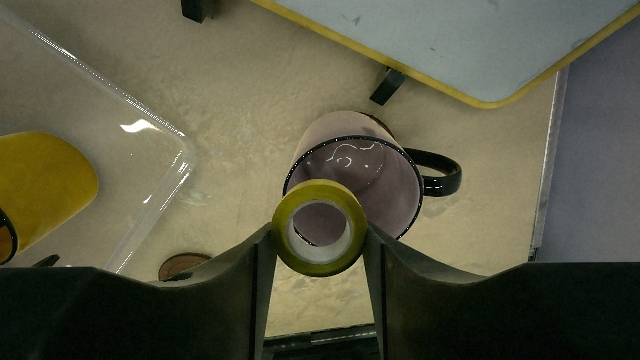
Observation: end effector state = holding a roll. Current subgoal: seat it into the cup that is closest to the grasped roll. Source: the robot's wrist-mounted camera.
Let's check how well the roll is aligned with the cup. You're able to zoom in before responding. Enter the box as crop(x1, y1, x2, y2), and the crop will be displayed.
crop(110, 10, 460, 360)
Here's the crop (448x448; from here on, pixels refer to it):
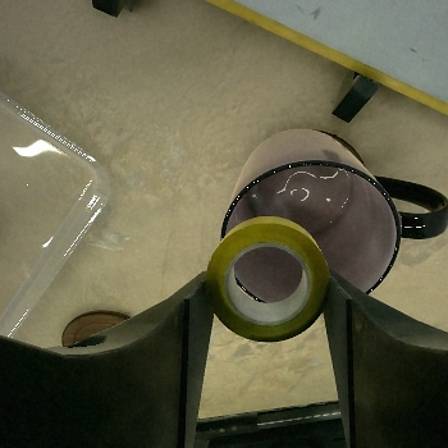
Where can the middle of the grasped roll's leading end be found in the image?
[268, 270]
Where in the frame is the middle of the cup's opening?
[309, 245]
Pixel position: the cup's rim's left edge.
[226, 252]
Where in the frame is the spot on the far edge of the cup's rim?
[313, 310]
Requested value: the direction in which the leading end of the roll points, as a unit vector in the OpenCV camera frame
[0.01, -0.15, 0.99]
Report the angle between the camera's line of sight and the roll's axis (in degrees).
18°
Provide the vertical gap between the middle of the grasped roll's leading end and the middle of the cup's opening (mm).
26.5 mm
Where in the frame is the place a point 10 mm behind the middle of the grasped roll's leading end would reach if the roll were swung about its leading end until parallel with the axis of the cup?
[268, 285]
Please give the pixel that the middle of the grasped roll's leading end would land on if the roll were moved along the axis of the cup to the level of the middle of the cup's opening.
[268, 238]
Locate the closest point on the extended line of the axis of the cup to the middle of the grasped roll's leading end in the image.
[315, 277]
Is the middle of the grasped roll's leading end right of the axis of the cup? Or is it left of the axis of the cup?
Left
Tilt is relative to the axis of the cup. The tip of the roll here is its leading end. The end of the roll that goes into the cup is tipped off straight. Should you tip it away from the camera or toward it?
toward
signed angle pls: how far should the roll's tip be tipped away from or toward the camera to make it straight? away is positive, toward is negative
-18°
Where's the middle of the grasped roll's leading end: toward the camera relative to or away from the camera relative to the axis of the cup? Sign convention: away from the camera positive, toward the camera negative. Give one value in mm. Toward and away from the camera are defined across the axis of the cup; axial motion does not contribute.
-5.9
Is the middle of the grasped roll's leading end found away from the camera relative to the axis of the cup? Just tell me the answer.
No
